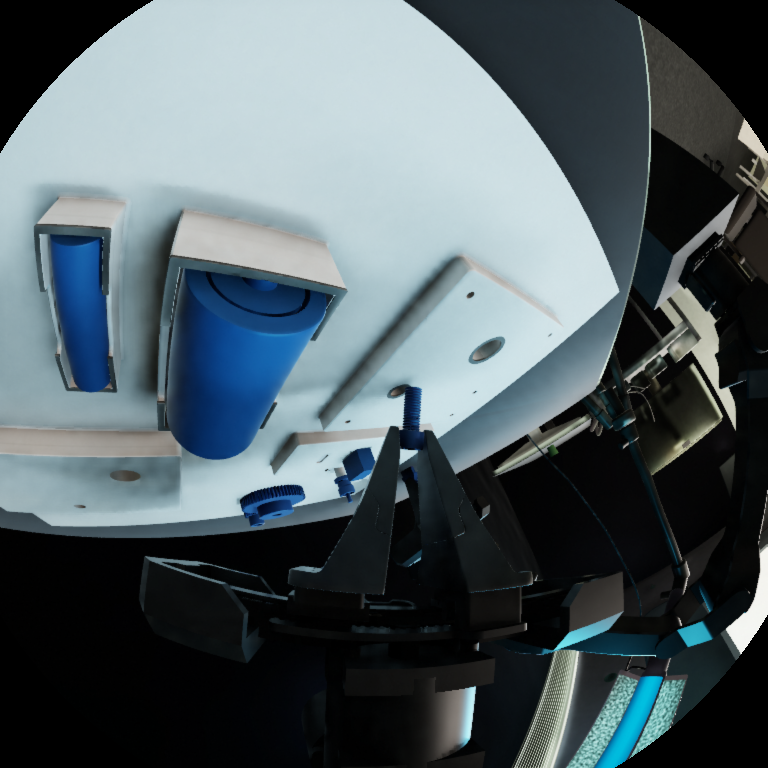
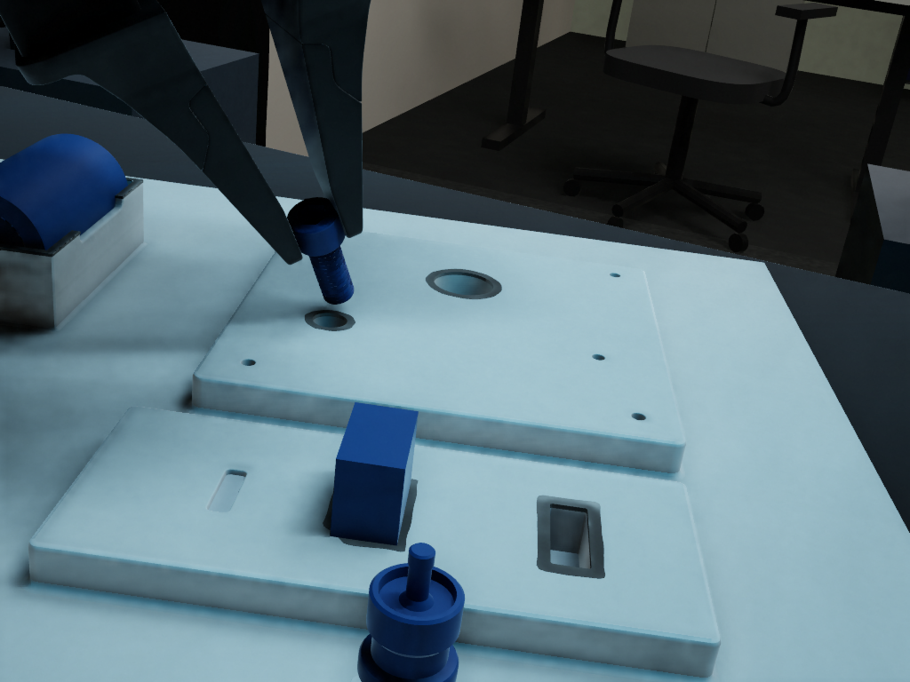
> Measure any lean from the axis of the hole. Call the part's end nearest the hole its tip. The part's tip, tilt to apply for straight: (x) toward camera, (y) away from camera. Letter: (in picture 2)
x
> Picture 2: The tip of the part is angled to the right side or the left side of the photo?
It is angled to the right side.
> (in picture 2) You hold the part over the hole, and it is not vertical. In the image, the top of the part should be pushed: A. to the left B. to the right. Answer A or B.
B
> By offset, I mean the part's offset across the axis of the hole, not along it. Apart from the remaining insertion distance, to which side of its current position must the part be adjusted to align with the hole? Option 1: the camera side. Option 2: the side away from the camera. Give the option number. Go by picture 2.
1
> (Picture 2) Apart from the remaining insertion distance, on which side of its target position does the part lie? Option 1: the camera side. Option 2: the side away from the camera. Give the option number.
2
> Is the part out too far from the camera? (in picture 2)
Yes
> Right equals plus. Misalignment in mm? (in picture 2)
2 mm
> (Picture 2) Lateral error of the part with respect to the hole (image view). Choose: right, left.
Right
